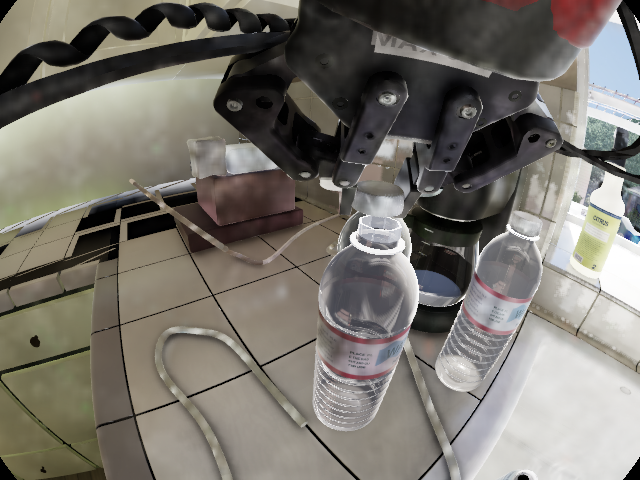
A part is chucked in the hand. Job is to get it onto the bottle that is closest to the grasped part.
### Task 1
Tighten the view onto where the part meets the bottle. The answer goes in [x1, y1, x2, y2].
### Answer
[330, 150, 430, 250]
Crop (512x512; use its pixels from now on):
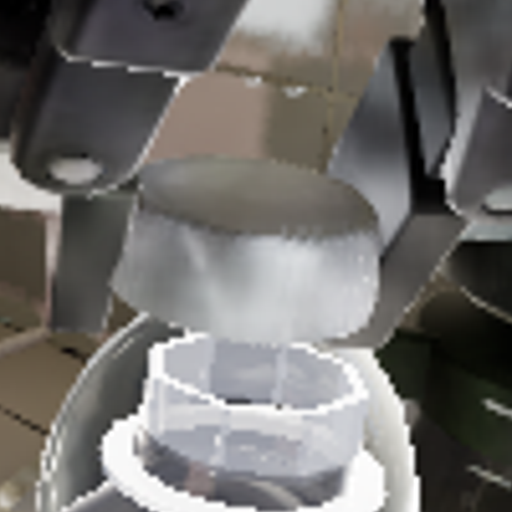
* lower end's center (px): (240, 288)
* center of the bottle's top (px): (258, 369)
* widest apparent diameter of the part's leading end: 267 px
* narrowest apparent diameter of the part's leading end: 101 px
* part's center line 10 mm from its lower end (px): (251, 204)
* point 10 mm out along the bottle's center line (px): (270, 281)
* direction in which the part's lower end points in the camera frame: [-0.03, 0.86, 0.50]
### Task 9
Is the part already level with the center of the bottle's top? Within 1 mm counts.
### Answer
no
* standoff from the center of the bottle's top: 6.2 mm
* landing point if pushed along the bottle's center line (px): (233, 340)
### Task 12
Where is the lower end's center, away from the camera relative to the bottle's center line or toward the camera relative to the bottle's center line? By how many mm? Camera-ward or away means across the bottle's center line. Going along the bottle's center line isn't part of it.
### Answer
8.2 mm away
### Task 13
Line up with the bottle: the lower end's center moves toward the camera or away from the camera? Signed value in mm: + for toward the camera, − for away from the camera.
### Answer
8.2
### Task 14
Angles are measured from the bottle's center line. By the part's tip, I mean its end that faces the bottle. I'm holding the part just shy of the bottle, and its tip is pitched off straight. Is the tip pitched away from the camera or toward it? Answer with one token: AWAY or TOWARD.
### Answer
AWAY
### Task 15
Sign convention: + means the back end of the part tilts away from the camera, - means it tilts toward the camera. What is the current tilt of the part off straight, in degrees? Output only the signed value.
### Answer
-4
